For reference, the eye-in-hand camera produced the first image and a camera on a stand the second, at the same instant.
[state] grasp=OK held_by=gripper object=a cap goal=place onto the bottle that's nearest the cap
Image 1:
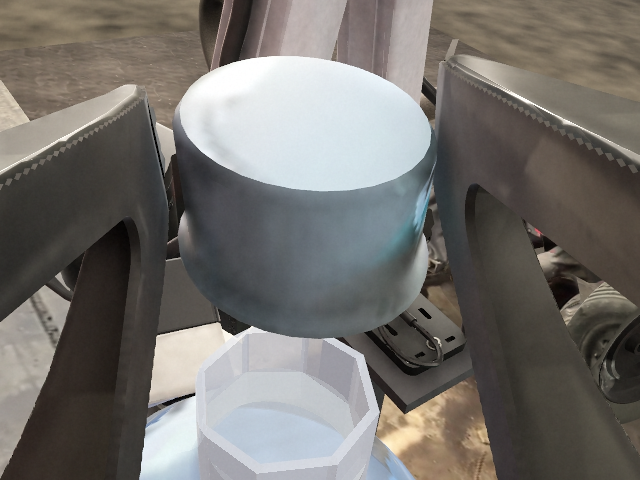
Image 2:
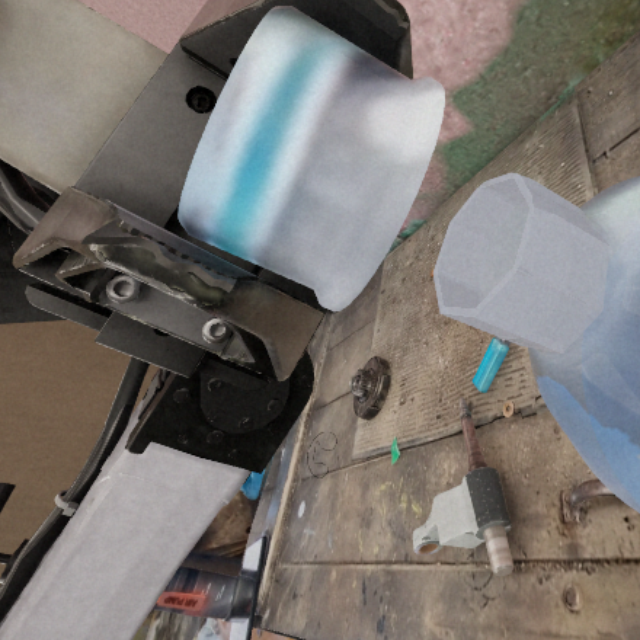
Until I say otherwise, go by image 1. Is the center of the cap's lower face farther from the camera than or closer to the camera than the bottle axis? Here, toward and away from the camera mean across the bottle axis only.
Farther
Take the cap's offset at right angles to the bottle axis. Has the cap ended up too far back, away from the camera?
Yes
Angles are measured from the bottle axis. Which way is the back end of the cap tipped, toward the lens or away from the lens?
Toward the lens
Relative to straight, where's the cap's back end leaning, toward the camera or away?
It's leaning toward the camera.
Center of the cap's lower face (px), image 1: [303, 244]
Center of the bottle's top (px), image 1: [287, 389]
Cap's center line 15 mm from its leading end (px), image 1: [313, 155]
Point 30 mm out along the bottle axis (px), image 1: [299, 230]
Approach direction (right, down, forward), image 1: [-0.08, 0.78, 0.61]
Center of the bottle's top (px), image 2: [476, 243]
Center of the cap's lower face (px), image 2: [380, 194]
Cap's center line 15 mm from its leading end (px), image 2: [275, 146]
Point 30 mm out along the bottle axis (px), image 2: [318, 166]
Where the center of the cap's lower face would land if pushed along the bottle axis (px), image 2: [499, 252]
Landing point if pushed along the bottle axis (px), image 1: [295, 351]
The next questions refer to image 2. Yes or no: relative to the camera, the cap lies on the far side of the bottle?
No
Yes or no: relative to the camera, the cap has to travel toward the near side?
No
